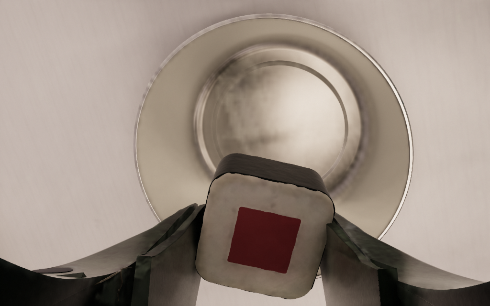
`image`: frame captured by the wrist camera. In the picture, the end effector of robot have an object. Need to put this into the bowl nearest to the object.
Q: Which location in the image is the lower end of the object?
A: (262,209)

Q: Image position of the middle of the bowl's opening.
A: (263,162)

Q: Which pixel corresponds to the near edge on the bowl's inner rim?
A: (314,26)

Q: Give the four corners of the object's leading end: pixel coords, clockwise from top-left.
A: (220,147), (328,171), (301,265), (201,244)

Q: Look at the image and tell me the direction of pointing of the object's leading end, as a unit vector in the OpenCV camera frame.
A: [0.05, -0.26, 0.96]

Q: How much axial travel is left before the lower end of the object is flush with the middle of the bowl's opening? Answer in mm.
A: 8.4 mm

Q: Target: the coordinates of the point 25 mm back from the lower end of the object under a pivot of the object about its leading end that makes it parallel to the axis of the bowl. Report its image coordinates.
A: (252,240)

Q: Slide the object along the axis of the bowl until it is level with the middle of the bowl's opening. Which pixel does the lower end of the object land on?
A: (265,200)

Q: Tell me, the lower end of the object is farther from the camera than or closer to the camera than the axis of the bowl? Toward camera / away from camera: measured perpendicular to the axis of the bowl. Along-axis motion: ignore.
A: Farther

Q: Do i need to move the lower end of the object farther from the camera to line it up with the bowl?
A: No

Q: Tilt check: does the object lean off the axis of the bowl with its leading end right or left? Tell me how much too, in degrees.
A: Left, 7°

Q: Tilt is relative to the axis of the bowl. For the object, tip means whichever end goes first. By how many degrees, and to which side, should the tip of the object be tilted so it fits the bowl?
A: 7° to the right

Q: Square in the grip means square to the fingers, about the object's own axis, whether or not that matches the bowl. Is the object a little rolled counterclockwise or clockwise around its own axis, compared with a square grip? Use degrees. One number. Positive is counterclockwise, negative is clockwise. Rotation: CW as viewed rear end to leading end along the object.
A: -13

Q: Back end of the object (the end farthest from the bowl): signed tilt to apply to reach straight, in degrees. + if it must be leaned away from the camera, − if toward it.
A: 4°
